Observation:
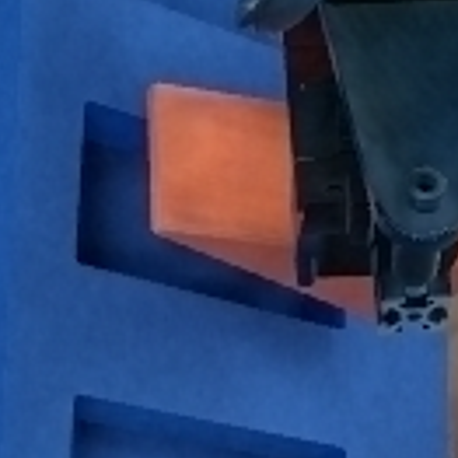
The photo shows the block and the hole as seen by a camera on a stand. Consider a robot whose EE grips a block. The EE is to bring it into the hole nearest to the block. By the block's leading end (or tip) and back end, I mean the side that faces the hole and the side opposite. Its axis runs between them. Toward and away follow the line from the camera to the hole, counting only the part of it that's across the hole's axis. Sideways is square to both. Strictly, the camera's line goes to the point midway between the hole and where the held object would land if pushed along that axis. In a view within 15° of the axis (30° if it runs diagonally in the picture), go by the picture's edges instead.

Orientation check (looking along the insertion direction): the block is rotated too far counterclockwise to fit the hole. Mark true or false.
False
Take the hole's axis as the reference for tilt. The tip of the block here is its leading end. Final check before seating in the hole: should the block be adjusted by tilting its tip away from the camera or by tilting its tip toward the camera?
It should be adjusted by tilting its tip 11° away from the camera.
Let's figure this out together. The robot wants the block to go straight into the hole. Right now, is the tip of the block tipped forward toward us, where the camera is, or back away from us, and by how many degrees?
Forward toward us, 11 degrees.
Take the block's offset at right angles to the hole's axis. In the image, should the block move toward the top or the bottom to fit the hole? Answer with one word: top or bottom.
top
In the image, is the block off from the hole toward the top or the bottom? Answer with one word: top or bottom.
bottom
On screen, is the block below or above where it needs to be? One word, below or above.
below
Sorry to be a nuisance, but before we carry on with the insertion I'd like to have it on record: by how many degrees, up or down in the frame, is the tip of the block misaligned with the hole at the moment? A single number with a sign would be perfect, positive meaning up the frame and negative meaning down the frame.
-4°
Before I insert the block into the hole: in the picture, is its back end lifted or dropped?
Lifted
